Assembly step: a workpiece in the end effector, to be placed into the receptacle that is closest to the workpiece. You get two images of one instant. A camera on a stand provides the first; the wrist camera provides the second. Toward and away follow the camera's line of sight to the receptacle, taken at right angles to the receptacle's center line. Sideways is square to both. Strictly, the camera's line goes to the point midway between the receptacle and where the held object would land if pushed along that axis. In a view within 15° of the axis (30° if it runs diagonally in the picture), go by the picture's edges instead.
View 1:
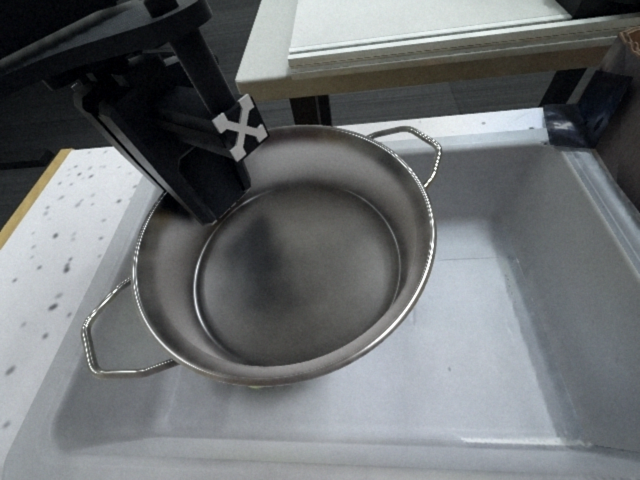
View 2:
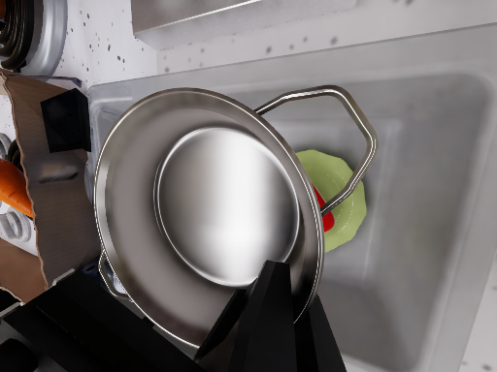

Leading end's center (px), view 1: (295, 262)
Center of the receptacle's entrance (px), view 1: (346, 266)
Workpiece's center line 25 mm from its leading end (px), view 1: (280, 225)
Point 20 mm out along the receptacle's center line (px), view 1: (344, 244)
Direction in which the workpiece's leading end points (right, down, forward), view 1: [0.13, 0.54, 0.83]
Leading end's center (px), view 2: (219, 210)
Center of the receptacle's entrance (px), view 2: (217, 212)
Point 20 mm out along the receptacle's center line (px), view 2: (199, 222)
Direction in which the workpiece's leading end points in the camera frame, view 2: [0.35, -0.15, 0.92]
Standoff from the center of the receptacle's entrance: 29.6 mm
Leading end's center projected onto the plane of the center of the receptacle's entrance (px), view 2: (242, 197)
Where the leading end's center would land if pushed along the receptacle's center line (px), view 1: (307, 292)

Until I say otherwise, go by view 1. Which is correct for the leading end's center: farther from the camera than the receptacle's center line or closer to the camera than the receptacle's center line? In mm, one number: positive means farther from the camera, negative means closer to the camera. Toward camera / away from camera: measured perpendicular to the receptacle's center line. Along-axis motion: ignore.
-8.8

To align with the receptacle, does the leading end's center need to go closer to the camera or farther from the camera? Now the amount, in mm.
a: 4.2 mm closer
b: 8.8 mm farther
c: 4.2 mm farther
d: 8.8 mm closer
b

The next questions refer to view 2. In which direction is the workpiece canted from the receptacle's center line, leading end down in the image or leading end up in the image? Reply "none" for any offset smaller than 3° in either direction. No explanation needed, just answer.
none
